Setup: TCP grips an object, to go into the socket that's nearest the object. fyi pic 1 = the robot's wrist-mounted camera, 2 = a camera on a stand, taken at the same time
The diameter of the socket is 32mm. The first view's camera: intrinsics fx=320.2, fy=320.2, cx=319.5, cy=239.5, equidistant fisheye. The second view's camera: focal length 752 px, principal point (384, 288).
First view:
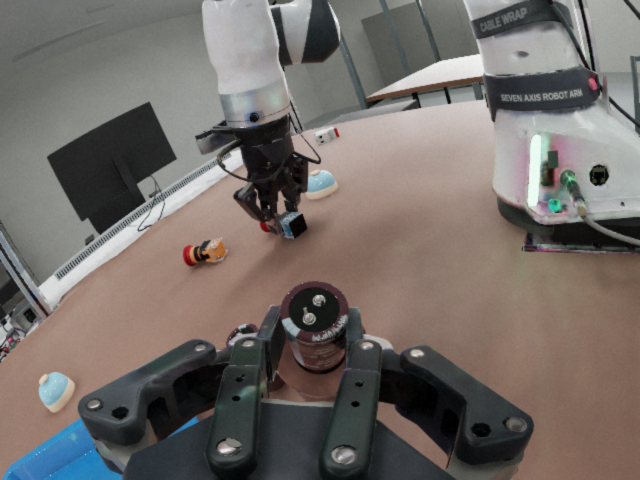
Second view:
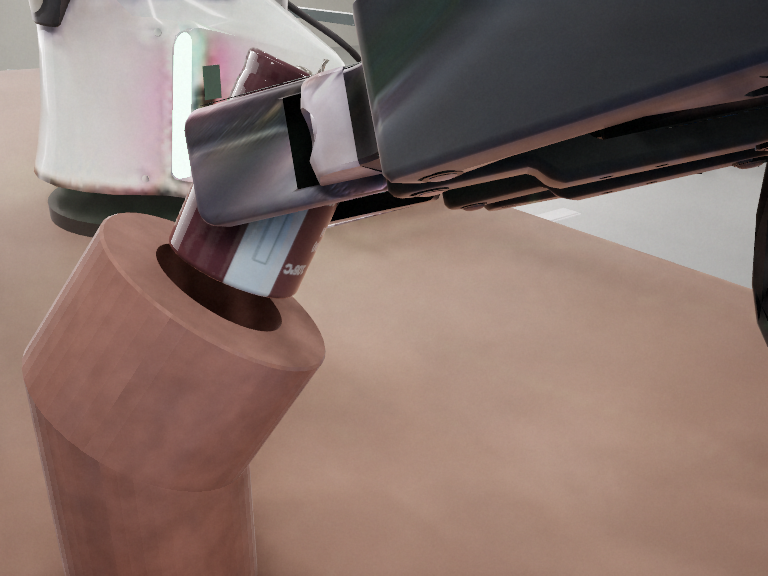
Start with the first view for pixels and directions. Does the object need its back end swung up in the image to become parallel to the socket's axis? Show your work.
Leading end at (319, 345)
30 mm back along its center line: (316, 323)
If it were straight, that would be at (316, 333)
The difference has a component of 10.0 px up in the image
At about 2.02 px/mm, that's 10.0 / 2.02 = 5.0 mm
Its back end leans asin(5.0 / 30) = 10° that way, so its leading end points down in the image
So: no
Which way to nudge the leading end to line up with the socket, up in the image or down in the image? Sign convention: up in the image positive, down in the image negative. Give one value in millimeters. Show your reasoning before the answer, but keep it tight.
Leading end at (319, 345), socket at (319, 347)
Gap along the axis ≈ 5.1 mm
Pushed straight in, it lands at (319, 347)
Its miss has a component of 0.2 px up in the image
Scale that way ≈ 1.68 px/mm
Offset = 0.2 / 1.68 = 0.1 mm
So: -0.1
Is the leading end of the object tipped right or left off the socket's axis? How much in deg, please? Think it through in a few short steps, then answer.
Leading end at (319, 345)
30 mm back along its center line: (316, 323)
If it were straight, that would be at (316, 333)
The difference has a component of 0.6 px left
At about 2.11 px/mm, that's 0.6 / 2.11 = 0.3 mm
Its back end leans asin(0.3 / 30) = 1° that way, so its leading end points right
So: right, 1 deg
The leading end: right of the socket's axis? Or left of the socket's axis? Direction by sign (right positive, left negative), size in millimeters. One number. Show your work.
Leading end at (319, 345), socket at (319, 347)
Gap along the axis ≈ 5.1 mm
Pushed straight in, it lands at (319, 347)
Its miss has a component of 0.0 px left
Scale that way ≈ 1.74 px/mm
Offset = 0.0 / 1.74 = 0.0 mm
So: 0.0
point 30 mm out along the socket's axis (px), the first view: (317, 335)
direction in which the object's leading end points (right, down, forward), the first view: [0.05, 0.64, 0.77]
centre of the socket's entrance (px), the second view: (221, 286)
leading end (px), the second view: (232, 268)
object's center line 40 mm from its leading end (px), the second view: (307, 101)
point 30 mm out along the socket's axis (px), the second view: (294, 176)
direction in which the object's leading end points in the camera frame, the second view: [-0.44, 0.88, 0.20]
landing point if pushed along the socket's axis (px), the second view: (220, 286)
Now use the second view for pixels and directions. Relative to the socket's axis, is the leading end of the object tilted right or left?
right
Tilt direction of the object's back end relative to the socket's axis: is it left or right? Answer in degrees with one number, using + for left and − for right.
9
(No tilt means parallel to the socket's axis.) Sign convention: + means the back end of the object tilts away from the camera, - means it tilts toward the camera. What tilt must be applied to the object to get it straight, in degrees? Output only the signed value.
-3
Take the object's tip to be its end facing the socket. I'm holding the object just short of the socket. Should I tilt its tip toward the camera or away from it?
Away from the camera.
